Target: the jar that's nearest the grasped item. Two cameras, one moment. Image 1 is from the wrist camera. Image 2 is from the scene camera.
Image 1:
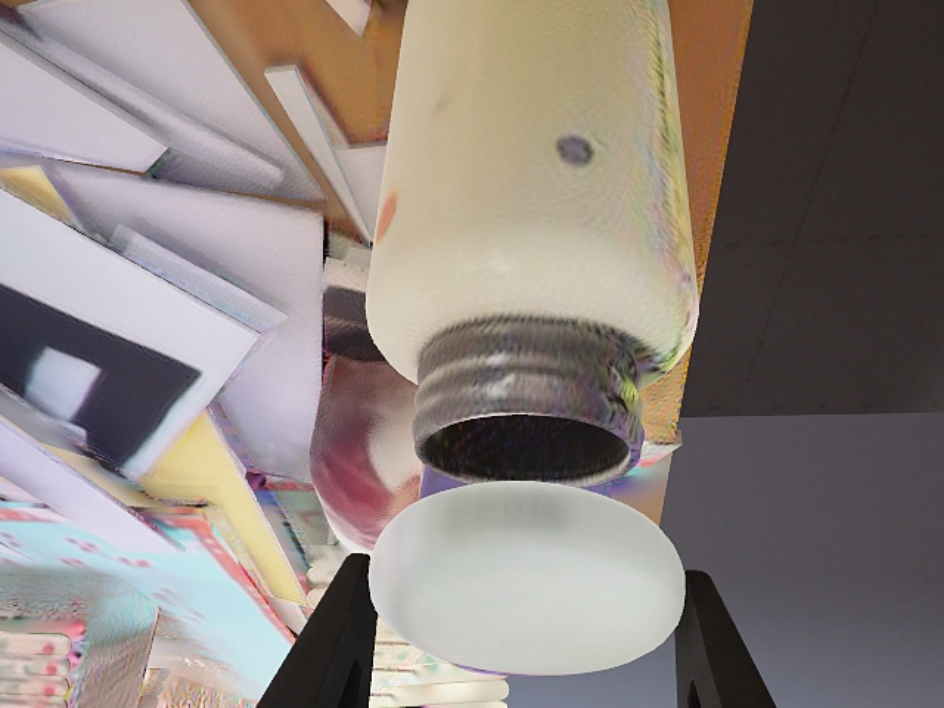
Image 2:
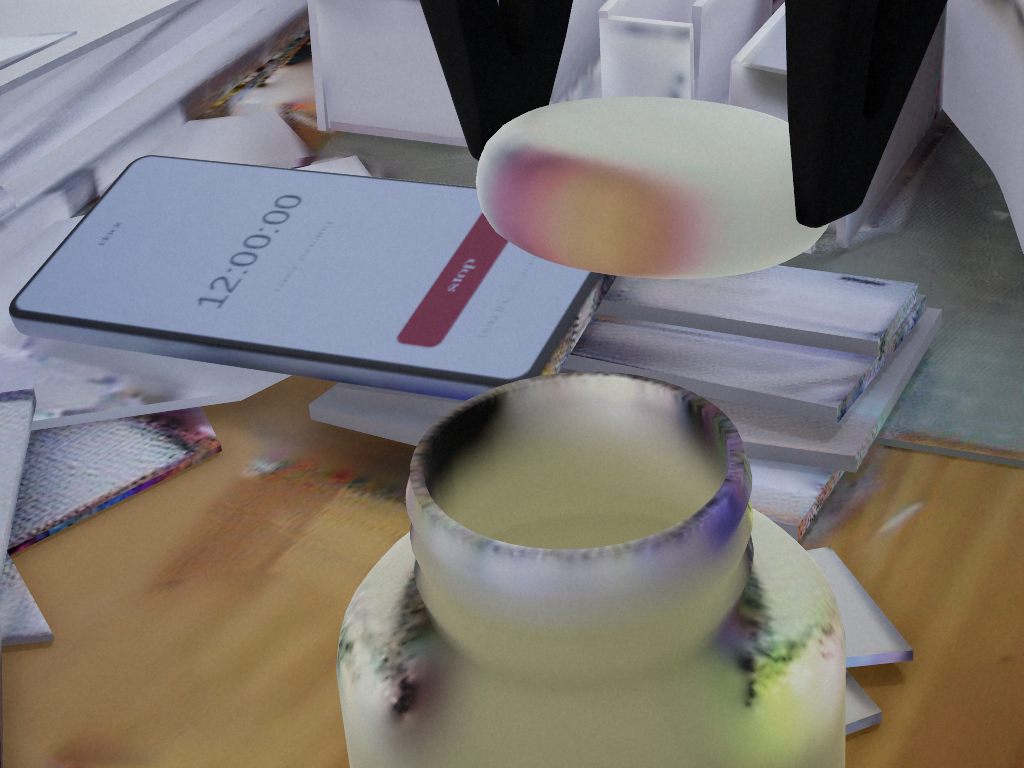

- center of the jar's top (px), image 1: [526, 455]
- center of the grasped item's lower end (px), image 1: [525, 544]
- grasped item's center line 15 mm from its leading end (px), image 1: [522, 632]
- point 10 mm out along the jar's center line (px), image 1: [525, 501]
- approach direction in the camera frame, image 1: [0.05, -0.88, 0.47]
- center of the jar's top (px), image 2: [576, 459]
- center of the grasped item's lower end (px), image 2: [652, 234]
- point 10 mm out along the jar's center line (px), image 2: [572, 399]
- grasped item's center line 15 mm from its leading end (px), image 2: [658, 131]
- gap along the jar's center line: 0.0246 m
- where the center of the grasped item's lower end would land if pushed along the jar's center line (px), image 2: [659, 380]
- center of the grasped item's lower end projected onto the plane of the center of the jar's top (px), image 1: [528, 410]

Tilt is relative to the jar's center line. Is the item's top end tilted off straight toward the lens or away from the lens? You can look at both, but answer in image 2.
Away from the lens, 11 degrees.

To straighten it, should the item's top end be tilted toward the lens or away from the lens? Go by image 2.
Toward the lens, 11 degrees.

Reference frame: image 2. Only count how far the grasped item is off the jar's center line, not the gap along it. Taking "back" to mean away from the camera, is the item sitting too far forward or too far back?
too far back

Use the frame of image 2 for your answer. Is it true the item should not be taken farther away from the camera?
Yes

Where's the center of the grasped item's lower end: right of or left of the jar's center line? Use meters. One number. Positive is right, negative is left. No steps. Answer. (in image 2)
0.0126

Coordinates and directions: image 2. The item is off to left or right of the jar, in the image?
Right

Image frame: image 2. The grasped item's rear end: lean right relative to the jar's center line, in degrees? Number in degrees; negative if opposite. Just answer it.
6

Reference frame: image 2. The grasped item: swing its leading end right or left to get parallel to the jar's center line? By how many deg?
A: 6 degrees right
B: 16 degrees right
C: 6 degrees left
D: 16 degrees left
A
